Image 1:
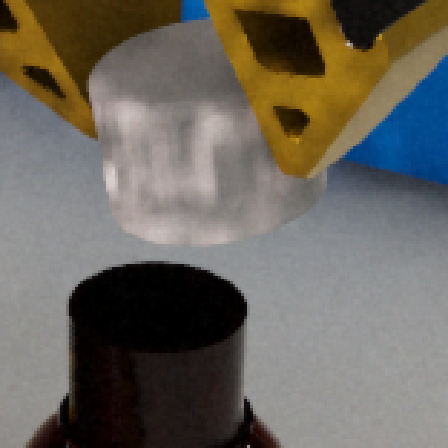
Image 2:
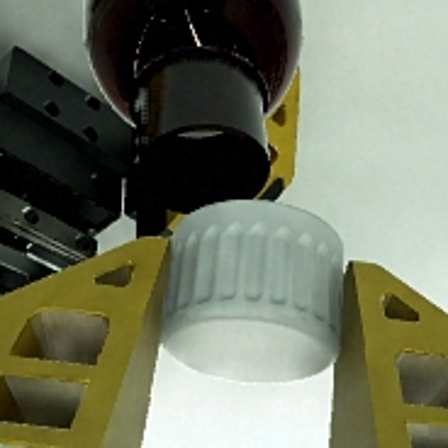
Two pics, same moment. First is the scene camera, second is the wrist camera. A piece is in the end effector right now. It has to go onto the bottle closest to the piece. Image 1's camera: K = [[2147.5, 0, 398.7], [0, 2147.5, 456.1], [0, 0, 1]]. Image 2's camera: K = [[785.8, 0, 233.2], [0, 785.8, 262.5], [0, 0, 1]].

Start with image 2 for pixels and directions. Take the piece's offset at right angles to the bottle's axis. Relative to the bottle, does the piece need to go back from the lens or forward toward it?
Back from the lens, 1.6 mm.
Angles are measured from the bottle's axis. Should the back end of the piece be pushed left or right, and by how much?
Right, 10°
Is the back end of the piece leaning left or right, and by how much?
Left, 10°
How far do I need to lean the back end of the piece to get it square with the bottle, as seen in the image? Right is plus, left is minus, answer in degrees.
10°
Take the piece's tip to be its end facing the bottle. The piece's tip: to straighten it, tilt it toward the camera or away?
Away, by 5°.
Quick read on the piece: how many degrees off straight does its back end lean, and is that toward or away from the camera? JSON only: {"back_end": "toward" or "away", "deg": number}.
{"back_end": "away", "deg": 5}
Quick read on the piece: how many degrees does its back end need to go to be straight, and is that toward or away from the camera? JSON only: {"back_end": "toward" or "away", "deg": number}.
{"back_end": "toward", "deg": 5}
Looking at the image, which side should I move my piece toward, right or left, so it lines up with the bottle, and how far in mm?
Left, 8.6 mm
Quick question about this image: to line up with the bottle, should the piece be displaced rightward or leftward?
It should be displaced leftward.
